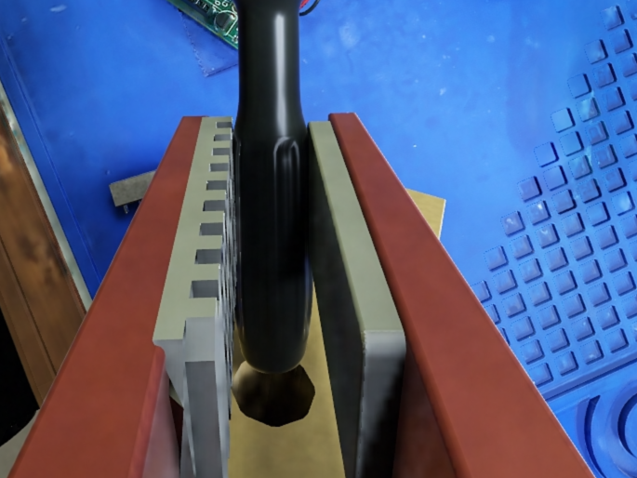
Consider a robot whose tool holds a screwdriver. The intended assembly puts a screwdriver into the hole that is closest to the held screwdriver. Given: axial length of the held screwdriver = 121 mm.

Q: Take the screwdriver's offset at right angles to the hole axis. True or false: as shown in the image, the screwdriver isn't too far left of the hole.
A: False
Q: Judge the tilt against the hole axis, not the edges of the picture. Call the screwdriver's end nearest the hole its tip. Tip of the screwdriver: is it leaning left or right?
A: Right.
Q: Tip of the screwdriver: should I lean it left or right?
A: Left.
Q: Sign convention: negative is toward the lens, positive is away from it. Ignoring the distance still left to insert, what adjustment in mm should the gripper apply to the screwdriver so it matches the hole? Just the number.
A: -2.4
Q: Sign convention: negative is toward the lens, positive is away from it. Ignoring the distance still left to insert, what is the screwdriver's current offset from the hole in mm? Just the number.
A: 2.4
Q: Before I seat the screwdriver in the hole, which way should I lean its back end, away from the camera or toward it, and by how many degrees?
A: Toward the camera, by 6 degrees.
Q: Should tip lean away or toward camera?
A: away
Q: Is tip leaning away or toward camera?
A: toward
